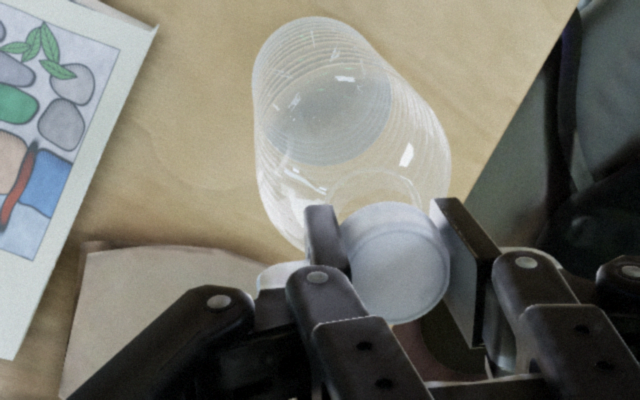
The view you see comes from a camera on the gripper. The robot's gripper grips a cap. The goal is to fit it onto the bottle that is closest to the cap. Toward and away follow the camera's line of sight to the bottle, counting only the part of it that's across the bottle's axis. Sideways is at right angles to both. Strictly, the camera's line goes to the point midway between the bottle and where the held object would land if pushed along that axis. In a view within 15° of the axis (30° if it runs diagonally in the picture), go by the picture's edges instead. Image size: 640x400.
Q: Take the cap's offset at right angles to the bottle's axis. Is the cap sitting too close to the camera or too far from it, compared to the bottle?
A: Too far
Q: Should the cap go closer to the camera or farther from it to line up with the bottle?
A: Closer
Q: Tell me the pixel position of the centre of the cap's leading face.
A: [385, 254]
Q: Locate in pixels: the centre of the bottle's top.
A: [372, 216]
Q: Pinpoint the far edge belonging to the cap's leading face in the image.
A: [404, 299]
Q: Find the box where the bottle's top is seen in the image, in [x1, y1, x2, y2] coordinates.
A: [322, 168, 422, 262]
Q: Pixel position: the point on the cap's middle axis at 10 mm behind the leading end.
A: [393, 273]
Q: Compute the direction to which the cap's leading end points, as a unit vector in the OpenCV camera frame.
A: [-0.10, -0.37, 0.92]
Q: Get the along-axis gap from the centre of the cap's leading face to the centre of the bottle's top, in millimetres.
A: 18 mm
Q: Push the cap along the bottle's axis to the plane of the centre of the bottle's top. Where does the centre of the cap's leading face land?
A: [372, 224]
